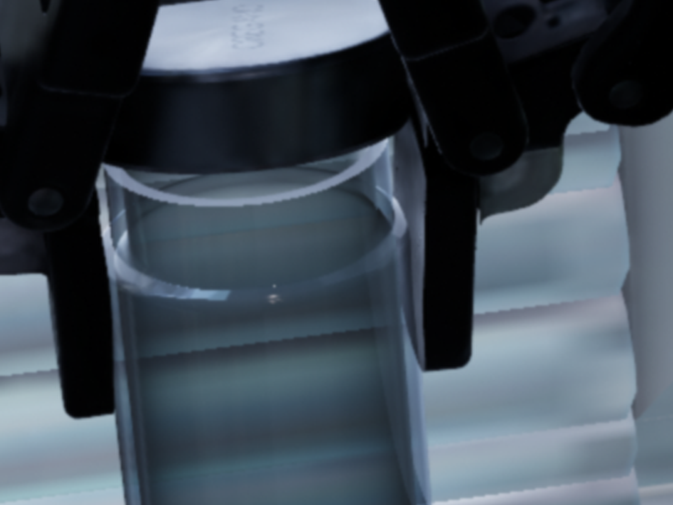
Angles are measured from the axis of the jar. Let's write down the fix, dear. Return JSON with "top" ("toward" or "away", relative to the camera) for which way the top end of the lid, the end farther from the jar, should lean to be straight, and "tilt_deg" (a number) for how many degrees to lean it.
{"top": "toward", "tilt_deg": 9}
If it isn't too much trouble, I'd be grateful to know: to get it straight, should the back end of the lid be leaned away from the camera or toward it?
Toward
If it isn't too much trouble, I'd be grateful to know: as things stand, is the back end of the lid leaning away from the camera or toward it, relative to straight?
Away
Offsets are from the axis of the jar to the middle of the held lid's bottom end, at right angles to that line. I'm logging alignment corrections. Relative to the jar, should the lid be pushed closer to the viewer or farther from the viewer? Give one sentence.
It should be pushed farther from the viewer.
